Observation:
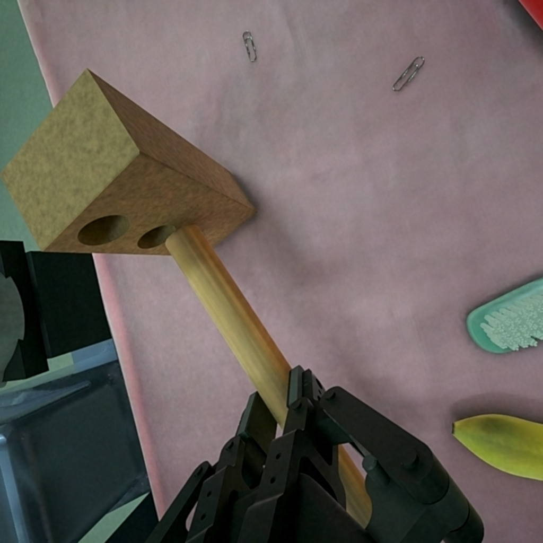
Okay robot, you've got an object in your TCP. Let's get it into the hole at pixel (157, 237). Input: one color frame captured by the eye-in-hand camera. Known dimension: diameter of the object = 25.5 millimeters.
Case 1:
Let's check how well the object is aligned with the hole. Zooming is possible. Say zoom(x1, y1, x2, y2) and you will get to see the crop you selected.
zoom(140, 160, 310, 330)
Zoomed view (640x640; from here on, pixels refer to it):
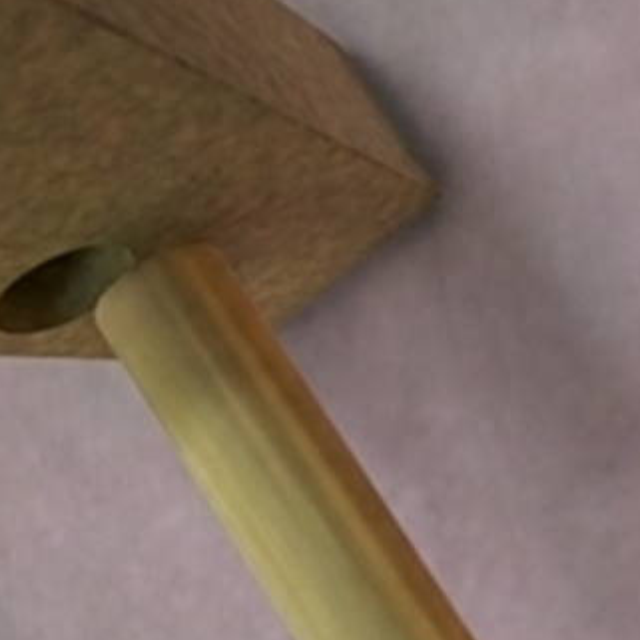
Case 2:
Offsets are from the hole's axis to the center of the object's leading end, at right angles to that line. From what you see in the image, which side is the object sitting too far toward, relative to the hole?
The right
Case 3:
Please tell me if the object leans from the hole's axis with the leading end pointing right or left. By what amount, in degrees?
Left, 1°
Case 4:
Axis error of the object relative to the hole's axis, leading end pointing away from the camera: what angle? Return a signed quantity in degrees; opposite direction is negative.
0
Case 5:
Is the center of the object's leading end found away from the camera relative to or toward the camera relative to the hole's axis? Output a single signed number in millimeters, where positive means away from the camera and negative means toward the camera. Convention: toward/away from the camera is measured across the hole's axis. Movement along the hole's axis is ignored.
+1.2
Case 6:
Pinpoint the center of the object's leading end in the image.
(157, 284)
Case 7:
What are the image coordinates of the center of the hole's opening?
(64, 290)
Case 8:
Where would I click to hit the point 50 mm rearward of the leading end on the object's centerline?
(305, 513)
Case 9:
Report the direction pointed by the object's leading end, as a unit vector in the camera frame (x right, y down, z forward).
[-0.56, -0.82, 0.12]
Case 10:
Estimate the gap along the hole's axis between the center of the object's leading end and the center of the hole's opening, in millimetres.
6.8 mm
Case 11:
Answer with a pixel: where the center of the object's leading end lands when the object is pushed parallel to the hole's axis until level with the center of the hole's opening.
(138, 254)
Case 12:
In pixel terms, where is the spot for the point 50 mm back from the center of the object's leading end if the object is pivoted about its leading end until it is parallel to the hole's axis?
(302, 515)
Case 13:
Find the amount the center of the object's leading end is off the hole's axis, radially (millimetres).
14.5 mm
